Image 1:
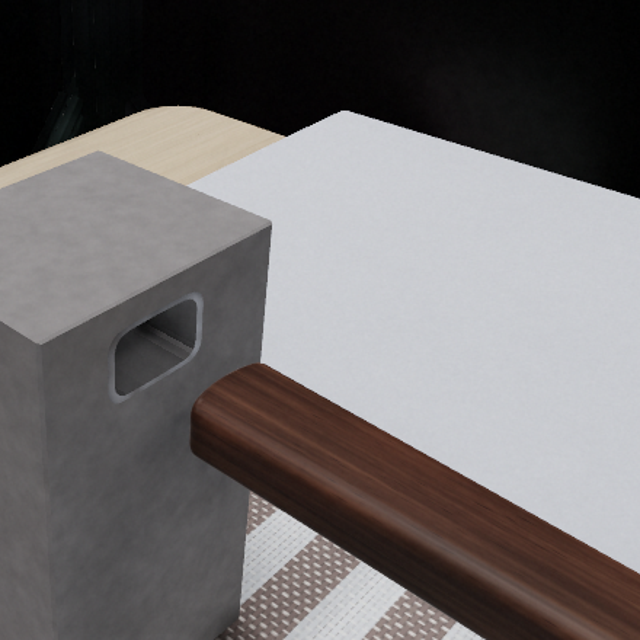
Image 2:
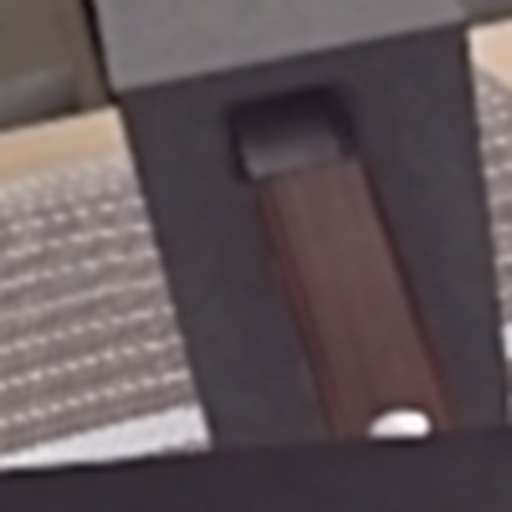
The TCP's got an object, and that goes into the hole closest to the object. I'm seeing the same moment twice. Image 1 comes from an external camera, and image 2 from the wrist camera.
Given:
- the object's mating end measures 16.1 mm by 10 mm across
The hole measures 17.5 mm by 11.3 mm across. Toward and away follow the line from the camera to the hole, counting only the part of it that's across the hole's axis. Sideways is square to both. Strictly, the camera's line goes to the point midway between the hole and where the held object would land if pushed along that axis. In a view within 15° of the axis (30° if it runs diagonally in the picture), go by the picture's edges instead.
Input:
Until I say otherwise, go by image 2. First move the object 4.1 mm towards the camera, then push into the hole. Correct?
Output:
Yes. It's already straight, so go ahead.
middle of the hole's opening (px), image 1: (157, 346)
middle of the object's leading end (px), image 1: (217, 401)
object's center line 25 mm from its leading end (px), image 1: (365, 489)
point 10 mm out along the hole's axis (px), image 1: (207, 375)
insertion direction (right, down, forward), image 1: [-0.68, -0.37, 0.63]
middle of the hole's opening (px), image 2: (292, 131)
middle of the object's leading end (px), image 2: (315, 196)
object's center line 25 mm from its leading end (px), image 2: (347, 292)
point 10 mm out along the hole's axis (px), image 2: (304, 164)
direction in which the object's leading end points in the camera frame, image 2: [-0.25, -0.62, 0.74]
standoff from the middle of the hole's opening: 11.6 mm
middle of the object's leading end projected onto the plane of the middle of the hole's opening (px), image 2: (301, 157)
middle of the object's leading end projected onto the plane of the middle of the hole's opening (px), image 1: (159, 367)
